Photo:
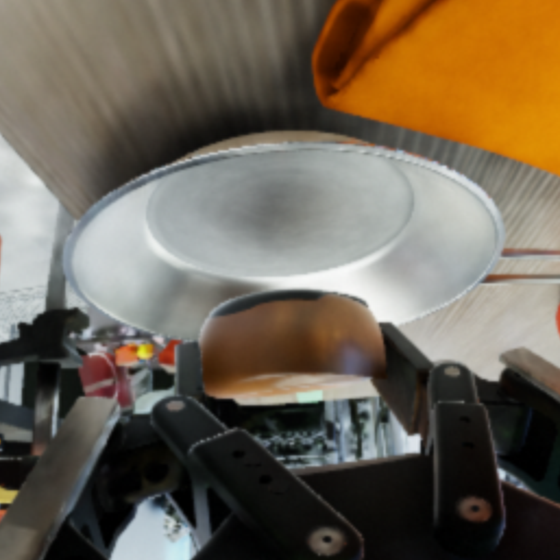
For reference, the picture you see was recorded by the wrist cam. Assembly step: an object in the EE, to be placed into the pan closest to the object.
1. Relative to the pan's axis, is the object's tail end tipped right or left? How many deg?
right, 1°
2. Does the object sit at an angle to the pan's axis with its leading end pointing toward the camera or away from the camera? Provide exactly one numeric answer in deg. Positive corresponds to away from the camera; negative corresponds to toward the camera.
-8
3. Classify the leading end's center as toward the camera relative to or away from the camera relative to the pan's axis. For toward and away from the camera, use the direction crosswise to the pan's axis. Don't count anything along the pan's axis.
away
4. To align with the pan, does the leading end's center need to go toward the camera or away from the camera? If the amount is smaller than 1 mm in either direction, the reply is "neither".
toward
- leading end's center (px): (287, 303)
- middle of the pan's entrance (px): (286, 282)
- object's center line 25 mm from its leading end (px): (294, 379)
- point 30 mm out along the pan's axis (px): (293, 376)
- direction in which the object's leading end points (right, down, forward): [-0.05, -0.98, 0.21]
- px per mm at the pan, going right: 3.2
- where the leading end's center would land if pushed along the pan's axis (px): (286, 293)
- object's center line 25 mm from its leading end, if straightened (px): (292, 377)
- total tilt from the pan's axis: 8°
